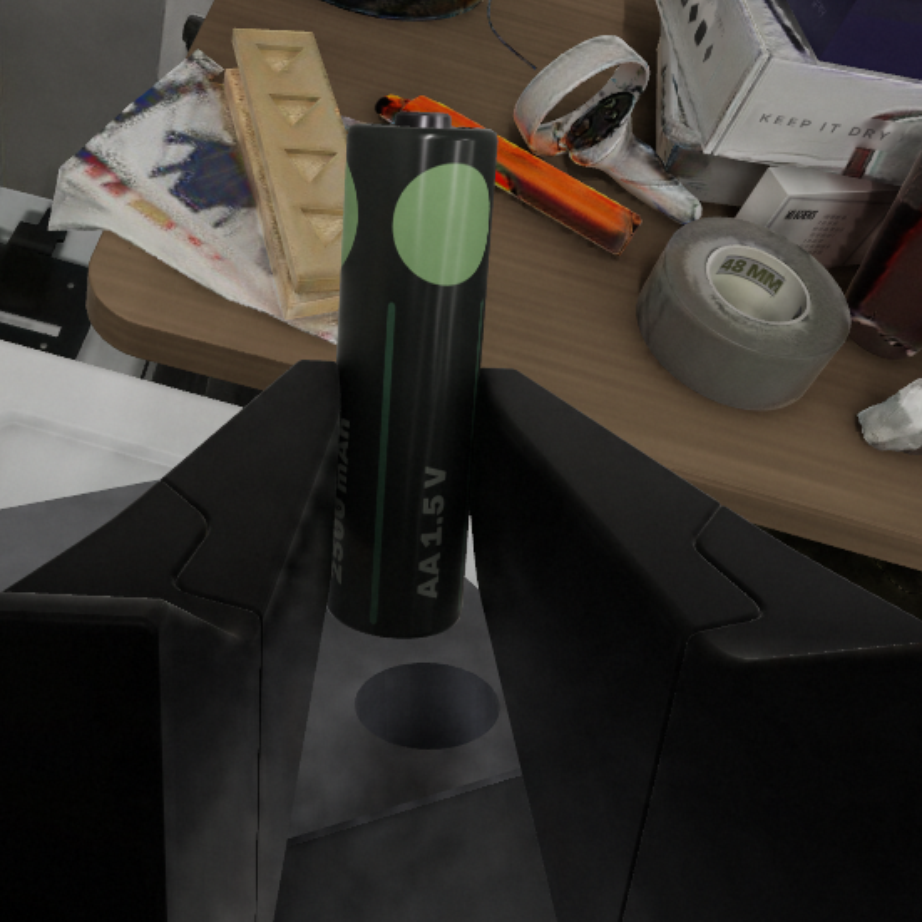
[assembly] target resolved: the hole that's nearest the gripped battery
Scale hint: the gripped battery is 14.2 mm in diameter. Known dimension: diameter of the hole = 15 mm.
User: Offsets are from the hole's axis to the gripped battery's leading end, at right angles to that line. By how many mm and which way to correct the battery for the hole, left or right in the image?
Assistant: 3.2 mm right
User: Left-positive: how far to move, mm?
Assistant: -3.2 mm
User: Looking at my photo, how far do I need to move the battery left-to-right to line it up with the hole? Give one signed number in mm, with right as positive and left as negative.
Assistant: +3.2 mm
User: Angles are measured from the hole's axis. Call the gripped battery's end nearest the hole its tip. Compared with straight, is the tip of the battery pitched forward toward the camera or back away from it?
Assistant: The tip is pitched forward toward the camera.
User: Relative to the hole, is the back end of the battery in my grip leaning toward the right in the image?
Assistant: Yes
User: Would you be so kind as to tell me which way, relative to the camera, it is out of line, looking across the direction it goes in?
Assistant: Away from the camera
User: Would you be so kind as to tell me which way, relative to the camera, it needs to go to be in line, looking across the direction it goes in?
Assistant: Toward the camera
